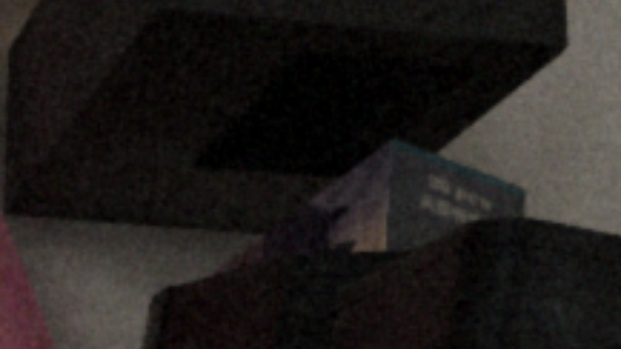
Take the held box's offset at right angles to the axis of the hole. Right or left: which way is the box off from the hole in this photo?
It's off to the right.
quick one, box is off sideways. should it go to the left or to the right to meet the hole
to the left
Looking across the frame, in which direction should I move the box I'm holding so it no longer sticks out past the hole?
To the left.
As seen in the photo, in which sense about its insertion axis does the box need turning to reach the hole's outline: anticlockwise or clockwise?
anticlockwise
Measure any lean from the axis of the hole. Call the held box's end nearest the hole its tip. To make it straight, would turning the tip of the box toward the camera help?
Yes
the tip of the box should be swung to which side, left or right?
left
